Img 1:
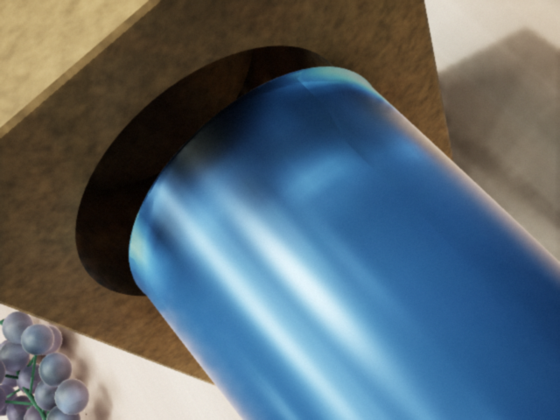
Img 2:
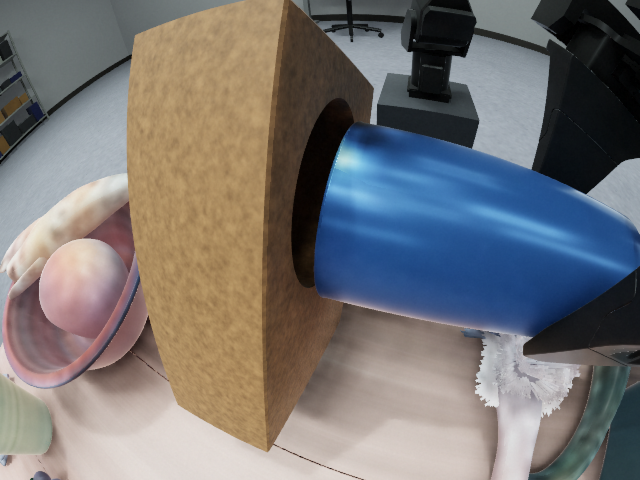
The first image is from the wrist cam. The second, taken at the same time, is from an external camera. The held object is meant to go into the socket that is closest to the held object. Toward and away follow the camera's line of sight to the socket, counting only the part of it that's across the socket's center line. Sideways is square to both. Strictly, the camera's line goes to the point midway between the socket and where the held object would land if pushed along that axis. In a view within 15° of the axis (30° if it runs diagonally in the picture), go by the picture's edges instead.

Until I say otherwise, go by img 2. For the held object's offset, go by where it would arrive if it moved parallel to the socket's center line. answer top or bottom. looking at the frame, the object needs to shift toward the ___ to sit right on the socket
top
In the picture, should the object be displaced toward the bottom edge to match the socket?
No
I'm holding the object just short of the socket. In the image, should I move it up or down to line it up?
up
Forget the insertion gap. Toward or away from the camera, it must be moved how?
Toward the camera
